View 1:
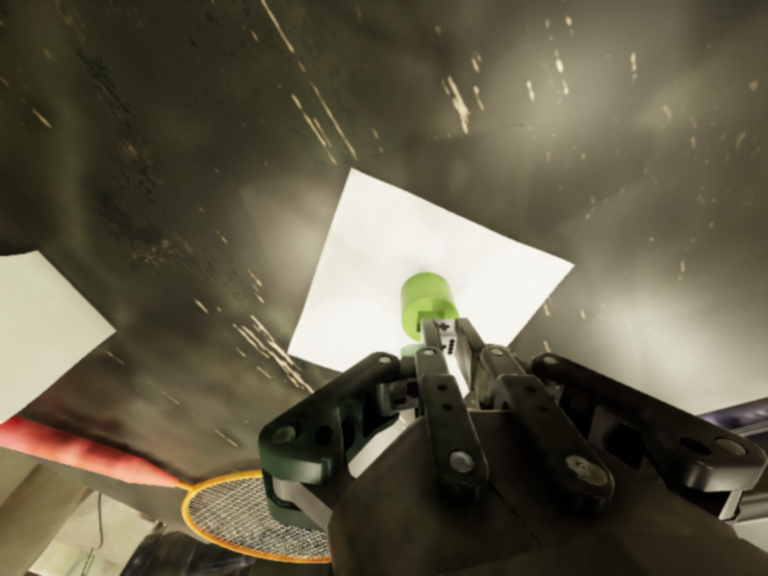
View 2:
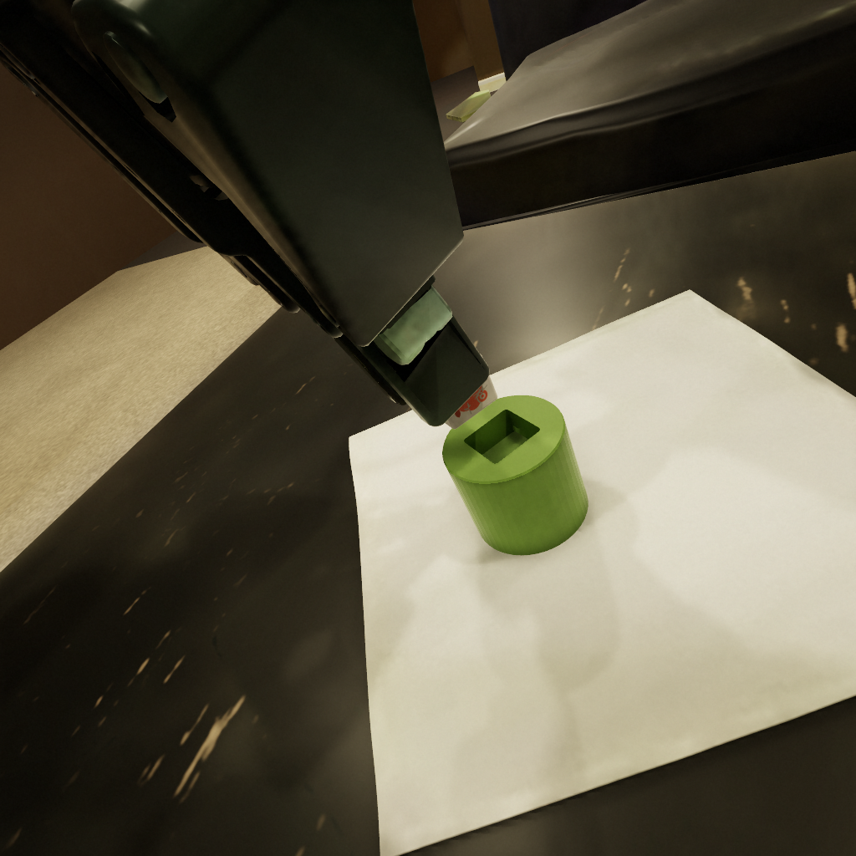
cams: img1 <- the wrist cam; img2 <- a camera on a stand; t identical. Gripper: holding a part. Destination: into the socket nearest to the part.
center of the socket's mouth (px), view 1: x=430, y=321
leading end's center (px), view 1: x=440, y=328
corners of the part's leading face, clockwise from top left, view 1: x=428, y=317, x=455, y=318, x=451, y=339, x=425, y=338
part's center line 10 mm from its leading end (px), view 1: x=442, y=340
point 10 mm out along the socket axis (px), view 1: x=432, y=331
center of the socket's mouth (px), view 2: x=500, y=435
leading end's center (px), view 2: x=462, y=405
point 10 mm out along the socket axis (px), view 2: x=490, y=409
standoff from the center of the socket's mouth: 0.0142 m
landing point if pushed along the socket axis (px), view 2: x=478, y=441
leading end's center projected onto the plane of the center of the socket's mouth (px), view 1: x=437, y=314

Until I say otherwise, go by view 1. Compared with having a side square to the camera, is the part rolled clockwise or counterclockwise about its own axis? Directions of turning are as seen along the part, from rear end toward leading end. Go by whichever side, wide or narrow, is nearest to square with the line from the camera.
clockwise

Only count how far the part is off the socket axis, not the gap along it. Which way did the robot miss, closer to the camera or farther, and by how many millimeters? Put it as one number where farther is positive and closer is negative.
-4.7 mm

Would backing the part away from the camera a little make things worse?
No

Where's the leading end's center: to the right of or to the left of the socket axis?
right

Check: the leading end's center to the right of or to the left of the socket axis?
right

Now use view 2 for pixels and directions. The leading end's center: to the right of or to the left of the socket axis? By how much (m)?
0.0068 m left
